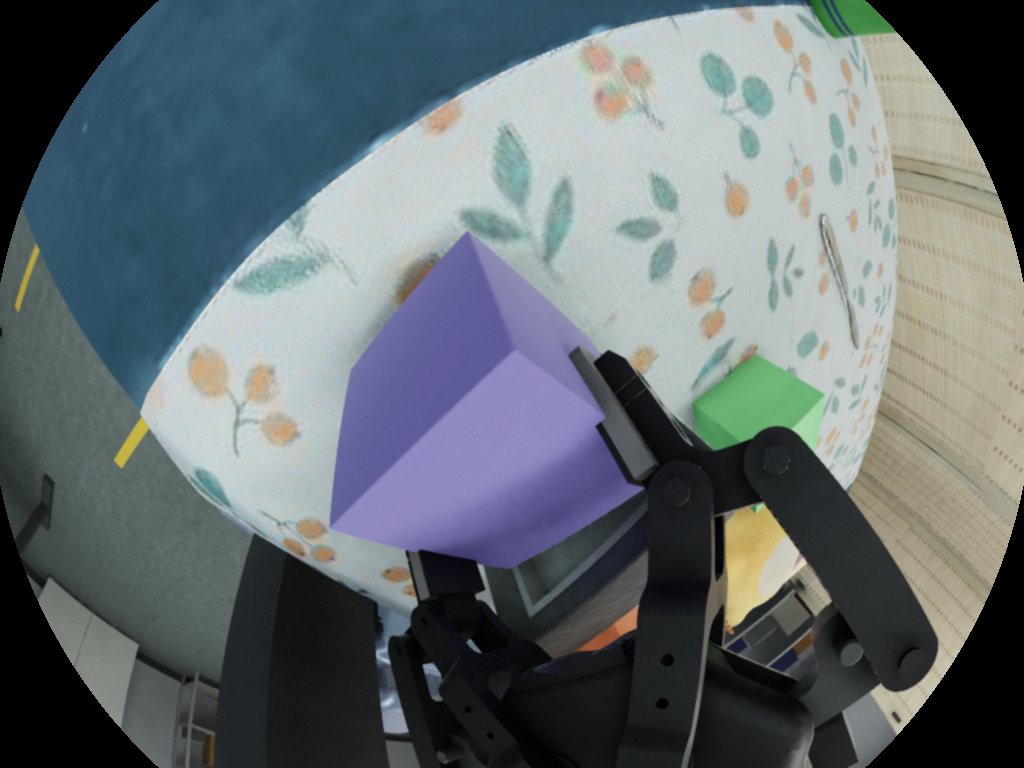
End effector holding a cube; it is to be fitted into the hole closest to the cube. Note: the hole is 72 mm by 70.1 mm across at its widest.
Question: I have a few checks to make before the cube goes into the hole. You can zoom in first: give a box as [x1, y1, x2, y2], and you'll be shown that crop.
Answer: [340, 210, 810, 680]
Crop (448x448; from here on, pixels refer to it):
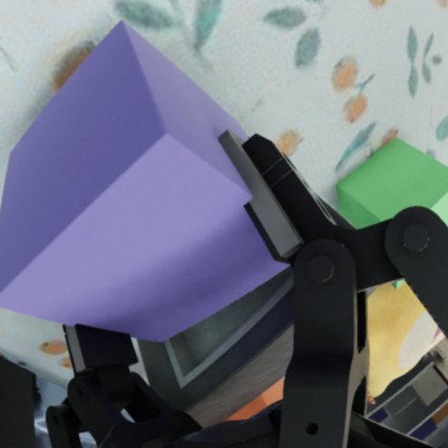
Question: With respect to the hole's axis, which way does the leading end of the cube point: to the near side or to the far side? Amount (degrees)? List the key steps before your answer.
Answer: Leading end at [204, 229]
50 mm back along its center line: [108, 177]
If it were straight, that would be at [97, 178]
The difference has a component of 8.2 px to the near side
At about 1.02 px/mm, that's 8.2 / 1.02 = 8.0 mm
Its rear end leans asin(8.0 / 50) = 9° that way, so its leading end points to the far side
So: Far side, 9°
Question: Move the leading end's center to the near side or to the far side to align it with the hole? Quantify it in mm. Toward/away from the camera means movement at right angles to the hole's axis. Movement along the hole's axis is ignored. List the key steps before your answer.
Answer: Leading end at [204, 229], hole at [208, 262]
Gap along the axis ≈ 10.6 mm
Pushed straight in, it lands at [222, 237]
Its miss has a component of 2.3 px to the near side
Scale that way ≈ 1.54 px/mm
Offset = 2.3 / 1.54 = 1.5 mm
So: Far side, 1.5 mm
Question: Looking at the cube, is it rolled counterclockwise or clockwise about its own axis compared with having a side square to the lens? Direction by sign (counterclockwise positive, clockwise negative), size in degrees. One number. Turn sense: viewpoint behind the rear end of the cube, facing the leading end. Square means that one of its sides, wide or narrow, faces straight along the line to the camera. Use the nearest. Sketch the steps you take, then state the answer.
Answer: Across its leading end, its midline runs from [145, 272] to [273, 175]
Square to the camera, that would run from [163, 303] to [243, 153]
So it's rolled about 33° clockwise
So: -33
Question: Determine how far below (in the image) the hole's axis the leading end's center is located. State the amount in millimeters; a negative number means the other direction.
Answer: -12.3
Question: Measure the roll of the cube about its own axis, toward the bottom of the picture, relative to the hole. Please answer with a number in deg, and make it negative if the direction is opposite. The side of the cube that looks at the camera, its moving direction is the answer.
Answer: 12
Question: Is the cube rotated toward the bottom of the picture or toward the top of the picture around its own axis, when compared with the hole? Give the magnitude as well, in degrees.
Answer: Down, 12°
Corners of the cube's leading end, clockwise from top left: [132, 215], [239, 124], [317, 246], [161, 342]
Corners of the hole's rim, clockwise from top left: [227, 160], [312, 251], [183, 377], [144, 266]
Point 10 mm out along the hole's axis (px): [191, 256]
